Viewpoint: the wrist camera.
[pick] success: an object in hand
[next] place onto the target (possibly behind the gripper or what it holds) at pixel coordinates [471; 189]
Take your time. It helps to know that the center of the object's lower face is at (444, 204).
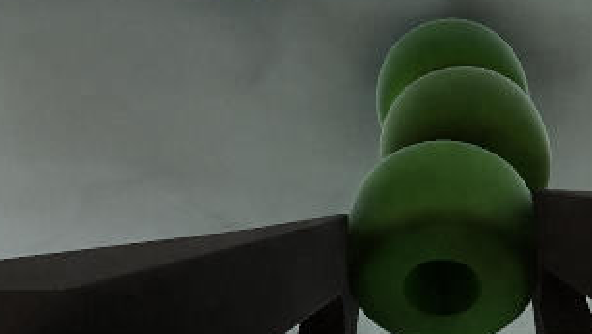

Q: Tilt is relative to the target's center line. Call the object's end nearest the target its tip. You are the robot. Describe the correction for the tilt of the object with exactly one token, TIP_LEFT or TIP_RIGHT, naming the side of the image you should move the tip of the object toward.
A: TIP_LEFT

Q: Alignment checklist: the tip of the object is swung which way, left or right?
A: right

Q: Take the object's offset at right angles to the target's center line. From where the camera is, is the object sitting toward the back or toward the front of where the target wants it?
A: front

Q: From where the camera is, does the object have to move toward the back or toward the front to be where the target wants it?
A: back

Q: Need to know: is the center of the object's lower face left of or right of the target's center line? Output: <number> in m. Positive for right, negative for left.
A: -0.0046

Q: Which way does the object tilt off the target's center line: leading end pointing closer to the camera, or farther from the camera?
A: farther

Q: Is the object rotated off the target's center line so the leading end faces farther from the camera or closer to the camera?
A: farther

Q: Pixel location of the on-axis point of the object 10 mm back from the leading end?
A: (443, 247)

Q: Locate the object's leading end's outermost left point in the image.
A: (362, 213)

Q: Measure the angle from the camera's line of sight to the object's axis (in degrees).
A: 39

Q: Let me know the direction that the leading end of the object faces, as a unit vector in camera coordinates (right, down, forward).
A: [0.01, -0.60, 0.80]

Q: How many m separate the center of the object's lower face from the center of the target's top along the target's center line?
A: 0.0035 m

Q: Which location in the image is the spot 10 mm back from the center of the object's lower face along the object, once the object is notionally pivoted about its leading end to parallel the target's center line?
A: (450, 248)

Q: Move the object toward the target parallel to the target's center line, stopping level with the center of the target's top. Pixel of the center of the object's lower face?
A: (441, 190)
